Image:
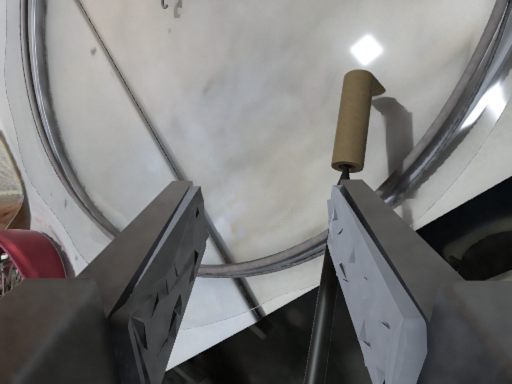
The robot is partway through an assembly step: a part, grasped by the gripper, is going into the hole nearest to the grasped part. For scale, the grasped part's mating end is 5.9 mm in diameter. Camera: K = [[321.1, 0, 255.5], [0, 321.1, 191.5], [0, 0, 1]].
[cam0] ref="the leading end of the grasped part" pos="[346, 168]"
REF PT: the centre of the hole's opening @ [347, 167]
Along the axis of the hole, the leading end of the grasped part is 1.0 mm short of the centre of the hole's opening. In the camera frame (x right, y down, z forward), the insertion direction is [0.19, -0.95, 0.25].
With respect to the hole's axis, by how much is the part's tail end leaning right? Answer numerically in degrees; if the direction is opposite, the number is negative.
-1
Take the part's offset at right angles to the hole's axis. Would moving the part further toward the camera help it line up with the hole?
No
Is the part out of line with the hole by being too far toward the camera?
Yes
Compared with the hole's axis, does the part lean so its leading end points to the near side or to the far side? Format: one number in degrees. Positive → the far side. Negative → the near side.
7
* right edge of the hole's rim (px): [356, 168]
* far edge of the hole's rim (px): [346, 170]
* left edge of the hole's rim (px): [337, 166]
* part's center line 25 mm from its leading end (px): [337, 230]
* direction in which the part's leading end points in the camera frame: [0.23, -0.90, 0.36]
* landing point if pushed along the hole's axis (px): [346, 165]
